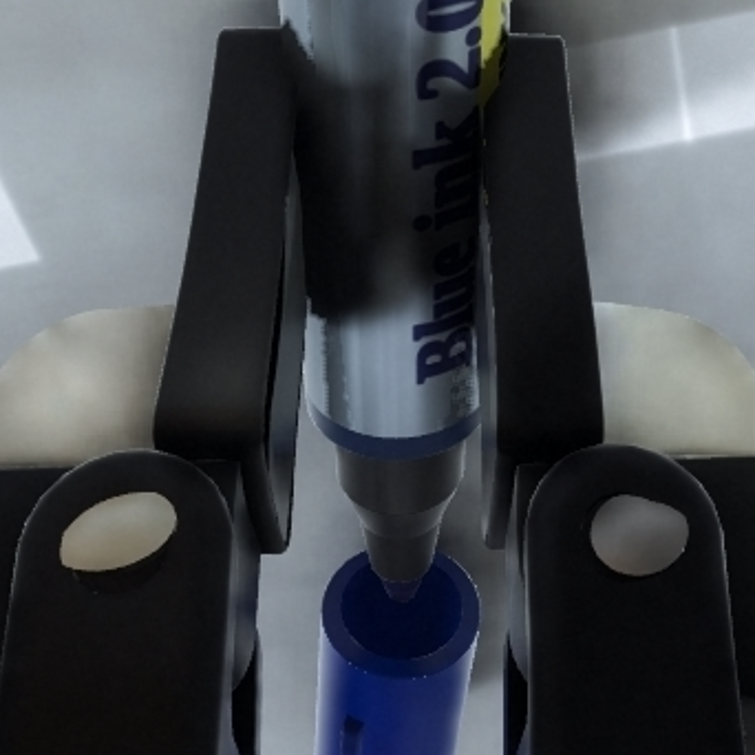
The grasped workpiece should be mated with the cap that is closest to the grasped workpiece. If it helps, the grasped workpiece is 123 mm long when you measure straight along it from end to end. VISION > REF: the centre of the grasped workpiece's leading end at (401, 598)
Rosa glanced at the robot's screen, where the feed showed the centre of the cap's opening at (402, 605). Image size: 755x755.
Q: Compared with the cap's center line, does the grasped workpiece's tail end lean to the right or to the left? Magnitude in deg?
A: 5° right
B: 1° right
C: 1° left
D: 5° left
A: D

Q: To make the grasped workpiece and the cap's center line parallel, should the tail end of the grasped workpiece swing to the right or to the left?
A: right

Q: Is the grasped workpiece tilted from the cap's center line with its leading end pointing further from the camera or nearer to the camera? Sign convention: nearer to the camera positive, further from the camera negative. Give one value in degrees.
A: 0

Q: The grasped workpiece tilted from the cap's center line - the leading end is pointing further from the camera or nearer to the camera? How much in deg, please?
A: 0°

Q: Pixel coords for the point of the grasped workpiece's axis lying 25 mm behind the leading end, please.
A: (400, 436)

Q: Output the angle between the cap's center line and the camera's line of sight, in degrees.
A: 37

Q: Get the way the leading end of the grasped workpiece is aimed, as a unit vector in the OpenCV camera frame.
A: [-0.05, 0.85, 0.53]

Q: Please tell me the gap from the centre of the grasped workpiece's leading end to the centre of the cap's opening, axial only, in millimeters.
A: 1.0

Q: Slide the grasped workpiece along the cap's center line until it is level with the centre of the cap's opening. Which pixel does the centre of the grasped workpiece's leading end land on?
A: (401, 604)

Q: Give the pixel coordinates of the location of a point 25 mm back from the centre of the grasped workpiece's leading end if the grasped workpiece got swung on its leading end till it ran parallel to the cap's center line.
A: (420, 437)

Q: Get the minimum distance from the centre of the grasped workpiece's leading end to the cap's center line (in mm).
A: 0.2
